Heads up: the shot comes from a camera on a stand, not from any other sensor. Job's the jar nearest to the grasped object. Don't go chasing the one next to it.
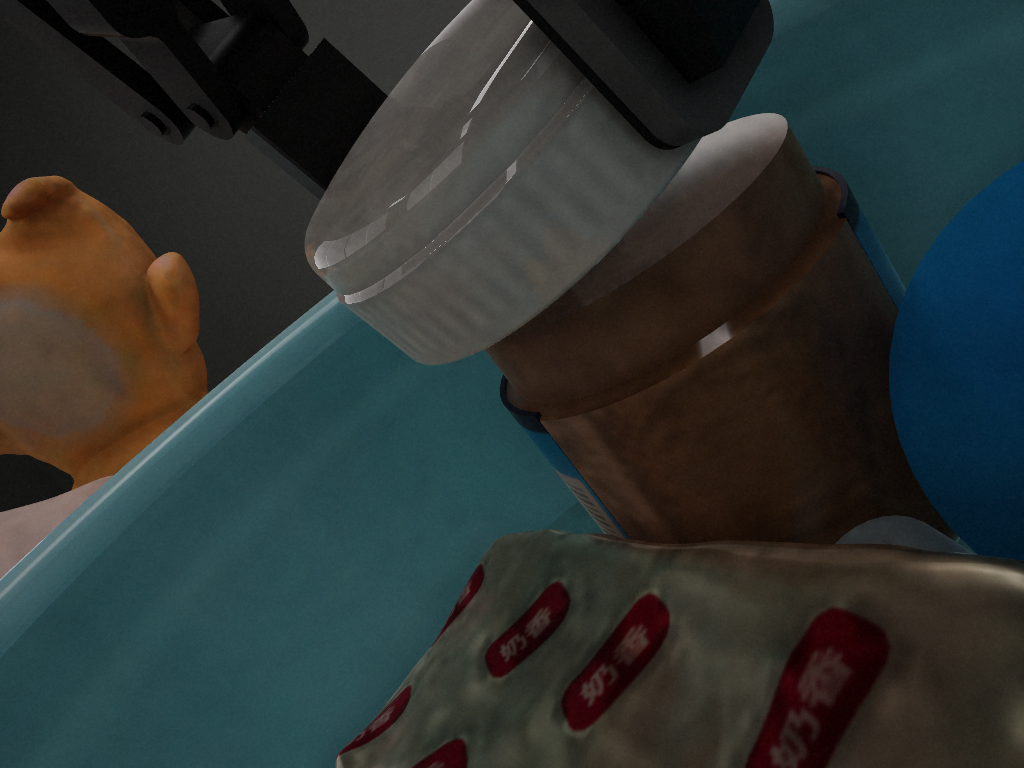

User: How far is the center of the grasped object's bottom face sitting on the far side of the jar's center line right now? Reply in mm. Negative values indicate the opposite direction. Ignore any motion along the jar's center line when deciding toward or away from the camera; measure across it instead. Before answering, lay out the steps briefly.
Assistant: Bottom at (555, 187), jar at (617, 224)
Gap along the axis ≈ 12.7 mm
Pushed straight on, it lands at (599, 252)
Its miss has a component of 12.7 px towards the camera
Scale that way ≈ 1.46 px/mm
Offset = 12.7 / 1.46 = 8.7 mm
Answer: -8.7
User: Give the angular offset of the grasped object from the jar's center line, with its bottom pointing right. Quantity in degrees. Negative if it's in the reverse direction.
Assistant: +11
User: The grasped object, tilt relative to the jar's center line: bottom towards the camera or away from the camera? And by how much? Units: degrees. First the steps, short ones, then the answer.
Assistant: If it were straight, the grasped object would be seen about 81° from end-on
It's seen about 73° from end-on
Its top leans 81 - 73 = 8° towards the camera, so its bottom points away from the camera
Answer: Away, 8°
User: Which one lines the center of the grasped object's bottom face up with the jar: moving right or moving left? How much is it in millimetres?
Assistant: Right, 4.8 mm
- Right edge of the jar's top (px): (777, 112)
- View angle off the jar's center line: 76°
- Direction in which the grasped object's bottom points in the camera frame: [0.71, 0.58, 0.40]
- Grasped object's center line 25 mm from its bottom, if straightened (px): (460, 47)
